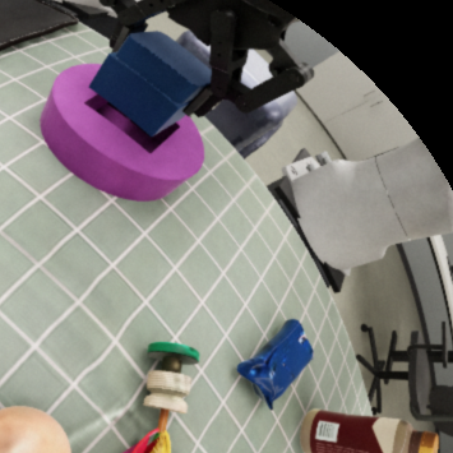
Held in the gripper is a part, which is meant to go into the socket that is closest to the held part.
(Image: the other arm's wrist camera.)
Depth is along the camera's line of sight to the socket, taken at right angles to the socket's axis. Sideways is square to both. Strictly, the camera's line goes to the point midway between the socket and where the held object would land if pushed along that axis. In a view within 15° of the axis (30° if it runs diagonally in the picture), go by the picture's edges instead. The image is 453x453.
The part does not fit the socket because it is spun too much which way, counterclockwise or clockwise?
clockwise

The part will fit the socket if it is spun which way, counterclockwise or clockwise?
counterclockwise

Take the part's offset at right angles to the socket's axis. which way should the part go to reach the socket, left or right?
right

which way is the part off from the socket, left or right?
left

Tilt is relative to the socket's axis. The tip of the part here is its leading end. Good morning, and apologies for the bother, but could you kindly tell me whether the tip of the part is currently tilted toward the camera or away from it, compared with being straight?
Toward

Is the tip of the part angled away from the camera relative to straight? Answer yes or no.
no

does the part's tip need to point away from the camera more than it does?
yes
